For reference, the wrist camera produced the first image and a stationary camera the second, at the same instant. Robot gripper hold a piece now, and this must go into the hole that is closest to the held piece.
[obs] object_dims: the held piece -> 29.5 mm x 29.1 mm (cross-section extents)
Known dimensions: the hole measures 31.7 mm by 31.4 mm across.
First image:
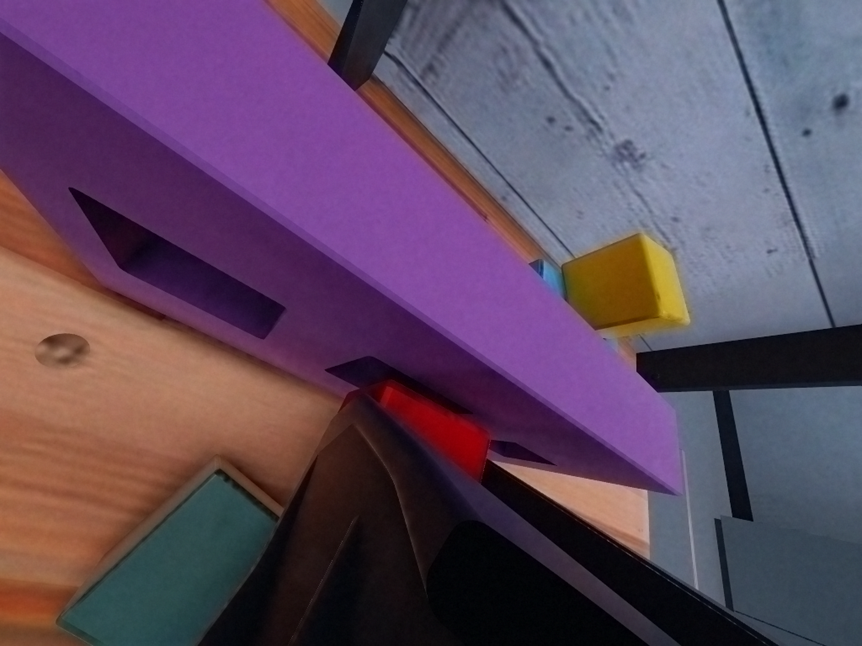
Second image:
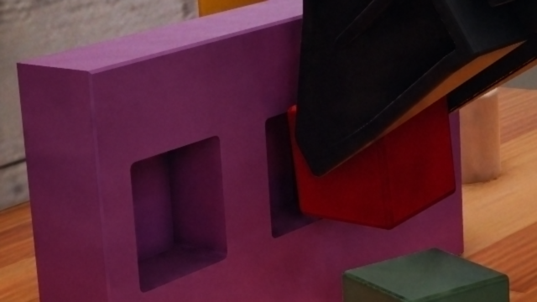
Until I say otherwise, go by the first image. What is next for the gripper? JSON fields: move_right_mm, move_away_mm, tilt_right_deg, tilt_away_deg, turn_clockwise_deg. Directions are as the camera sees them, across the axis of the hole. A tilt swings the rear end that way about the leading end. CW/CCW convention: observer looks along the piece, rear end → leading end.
{"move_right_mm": -6.8, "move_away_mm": 1.8, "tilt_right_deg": 1, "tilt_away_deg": 2, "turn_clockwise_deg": 6}
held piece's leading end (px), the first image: (414, 409)
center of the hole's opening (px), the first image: (393, 390)
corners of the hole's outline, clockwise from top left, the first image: (322, 369), (370, 354), (475, 414), (408, 412)
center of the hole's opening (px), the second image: (306, 165)
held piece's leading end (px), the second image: (327, 144)
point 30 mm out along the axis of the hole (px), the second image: (400, 179)
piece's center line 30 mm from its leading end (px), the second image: (419, 157)
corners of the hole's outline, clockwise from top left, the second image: (264, 119), (340, 94), (345, 209), (272, 239)
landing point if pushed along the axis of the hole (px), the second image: (317, 143)
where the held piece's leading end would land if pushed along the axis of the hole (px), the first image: (418, 397)
